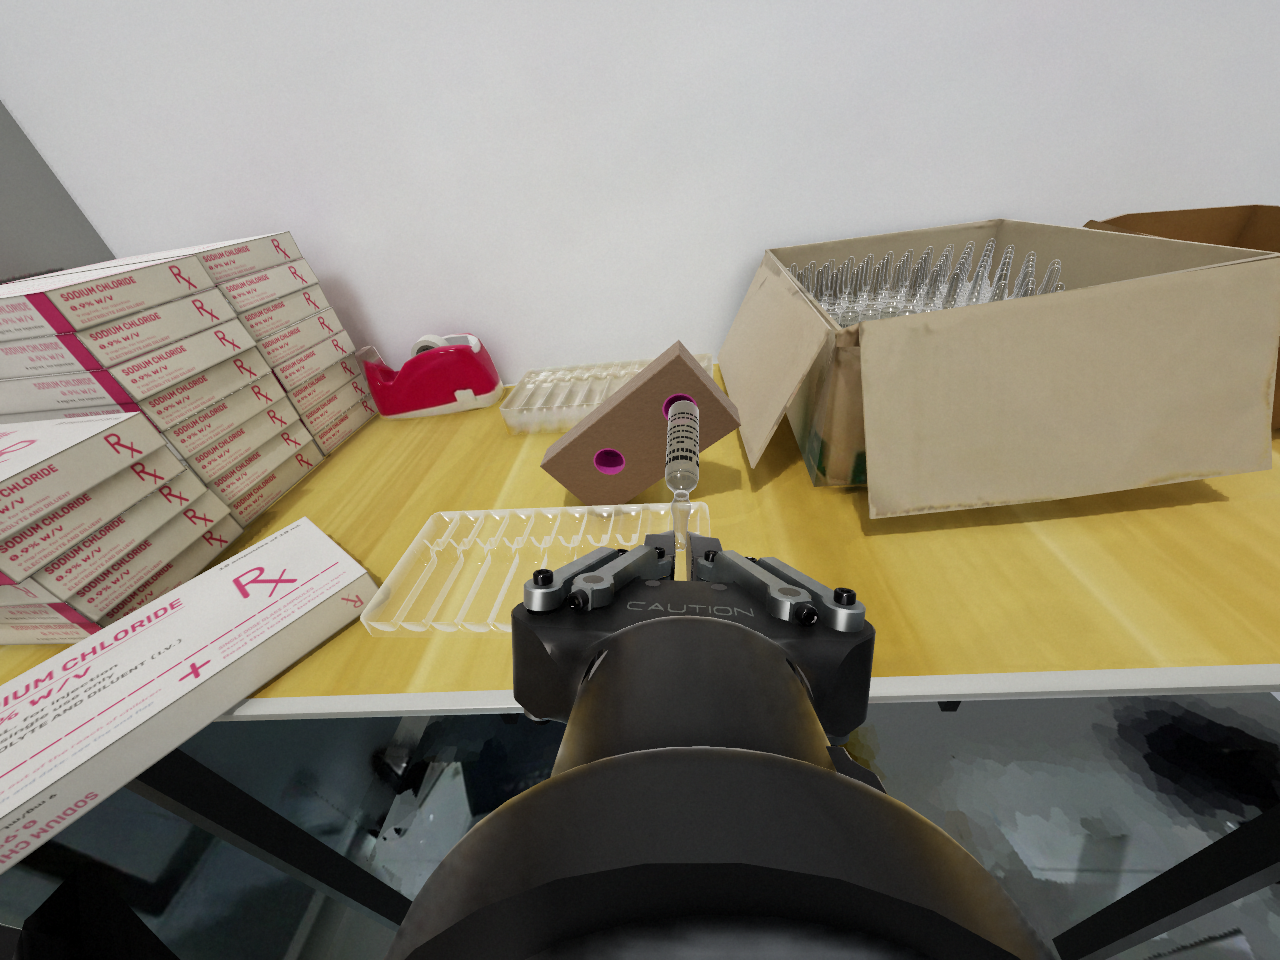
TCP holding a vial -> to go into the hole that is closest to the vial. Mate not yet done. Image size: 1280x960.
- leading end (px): (683, 410)
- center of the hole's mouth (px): (679, 409)
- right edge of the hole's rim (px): (695, 409)
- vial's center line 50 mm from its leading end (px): (681, 477)
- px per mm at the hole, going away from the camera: 1.5
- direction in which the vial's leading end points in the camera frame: [0.08, -0.80, 0.60]
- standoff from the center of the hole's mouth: 4.9 mm
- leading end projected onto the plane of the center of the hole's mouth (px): (683, 406)

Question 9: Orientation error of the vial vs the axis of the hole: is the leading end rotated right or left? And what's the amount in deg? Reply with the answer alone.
right, 2°

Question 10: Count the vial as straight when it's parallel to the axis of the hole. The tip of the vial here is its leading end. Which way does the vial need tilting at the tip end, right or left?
Left

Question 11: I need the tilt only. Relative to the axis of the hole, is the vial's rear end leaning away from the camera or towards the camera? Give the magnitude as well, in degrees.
away, 17°

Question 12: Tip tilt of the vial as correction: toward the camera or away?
As correction, the tip should be tilted 17° away from the camera.

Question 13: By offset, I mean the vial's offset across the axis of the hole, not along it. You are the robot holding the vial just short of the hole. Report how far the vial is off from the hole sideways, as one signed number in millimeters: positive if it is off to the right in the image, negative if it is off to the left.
+2.4 mm

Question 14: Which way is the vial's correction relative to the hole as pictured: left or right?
Left

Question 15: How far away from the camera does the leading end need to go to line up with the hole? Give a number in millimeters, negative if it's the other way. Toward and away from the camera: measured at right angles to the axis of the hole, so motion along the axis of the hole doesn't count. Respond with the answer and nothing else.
+1.8
